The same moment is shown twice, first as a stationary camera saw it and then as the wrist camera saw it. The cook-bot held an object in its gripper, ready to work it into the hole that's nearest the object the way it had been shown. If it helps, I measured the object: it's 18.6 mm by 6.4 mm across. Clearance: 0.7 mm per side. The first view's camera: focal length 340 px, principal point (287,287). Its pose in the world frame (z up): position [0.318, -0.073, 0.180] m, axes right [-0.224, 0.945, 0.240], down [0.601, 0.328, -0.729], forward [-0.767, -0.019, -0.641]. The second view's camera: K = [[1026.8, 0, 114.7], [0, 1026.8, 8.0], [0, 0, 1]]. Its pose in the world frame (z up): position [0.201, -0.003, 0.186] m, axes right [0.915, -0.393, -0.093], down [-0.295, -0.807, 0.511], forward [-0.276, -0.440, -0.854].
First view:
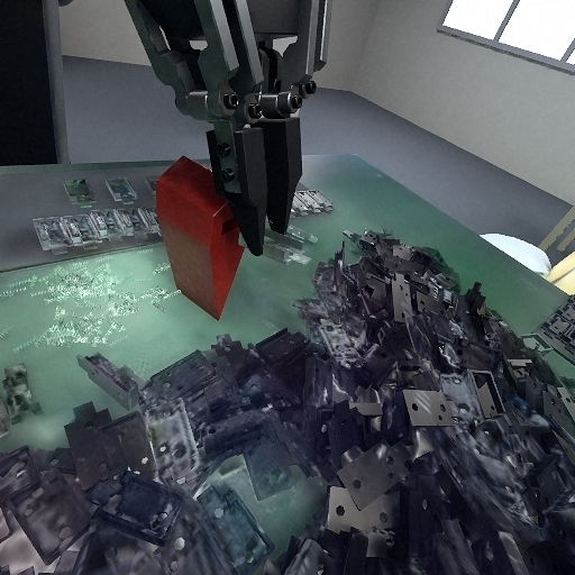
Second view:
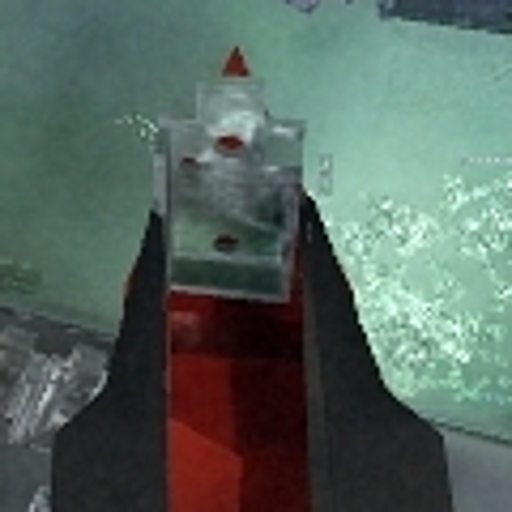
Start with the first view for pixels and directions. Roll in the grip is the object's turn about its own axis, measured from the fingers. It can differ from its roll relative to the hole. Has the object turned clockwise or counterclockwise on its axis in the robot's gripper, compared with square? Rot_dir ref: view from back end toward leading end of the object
Clockwise
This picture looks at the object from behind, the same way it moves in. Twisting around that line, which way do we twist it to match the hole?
Counterclockwise.
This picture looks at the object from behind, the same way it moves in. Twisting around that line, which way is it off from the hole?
Clockwise.
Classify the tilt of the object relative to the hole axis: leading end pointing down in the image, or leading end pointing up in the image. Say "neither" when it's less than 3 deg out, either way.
Down
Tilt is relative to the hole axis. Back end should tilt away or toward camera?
away
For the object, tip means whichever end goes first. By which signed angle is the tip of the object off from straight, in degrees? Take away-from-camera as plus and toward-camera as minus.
+5.7°
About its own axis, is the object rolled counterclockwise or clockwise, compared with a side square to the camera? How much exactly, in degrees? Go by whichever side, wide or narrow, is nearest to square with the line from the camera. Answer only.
Counterclockwise, 28.1 deg
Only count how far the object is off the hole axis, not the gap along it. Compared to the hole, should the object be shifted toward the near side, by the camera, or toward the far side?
Toward the near side, 3.6 mm.
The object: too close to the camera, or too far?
Too far
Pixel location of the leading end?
(249,234)
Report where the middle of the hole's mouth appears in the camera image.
(234,223)
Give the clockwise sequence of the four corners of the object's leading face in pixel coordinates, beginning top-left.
(238,232), (259,224), (258,235), (237,244)
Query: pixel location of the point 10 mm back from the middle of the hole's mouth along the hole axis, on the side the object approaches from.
(248,232)
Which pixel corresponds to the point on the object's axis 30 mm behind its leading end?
(295,253)
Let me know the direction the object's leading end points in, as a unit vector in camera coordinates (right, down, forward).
[-0.83, -0.39, 0.40]
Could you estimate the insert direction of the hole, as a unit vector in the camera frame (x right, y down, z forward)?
[-0.80, -0.53, 0.30]
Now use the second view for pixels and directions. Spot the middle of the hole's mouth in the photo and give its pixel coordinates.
(239,336)
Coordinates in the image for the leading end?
(225,277)
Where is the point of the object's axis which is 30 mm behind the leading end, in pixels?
(229,137)
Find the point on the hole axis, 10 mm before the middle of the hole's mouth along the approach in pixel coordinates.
(242,287)
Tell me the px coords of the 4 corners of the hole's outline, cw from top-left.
(172,312), (307,319), (311,361), (170,354)
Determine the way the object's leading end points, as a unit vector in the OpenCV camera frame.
[0.05, 0.76, 0.65]
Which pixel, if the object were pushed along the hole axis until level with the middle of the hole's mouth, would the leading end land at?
(224,320)
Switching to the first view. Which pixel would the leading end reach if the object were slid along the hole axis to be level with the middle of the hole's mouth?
(236,226)
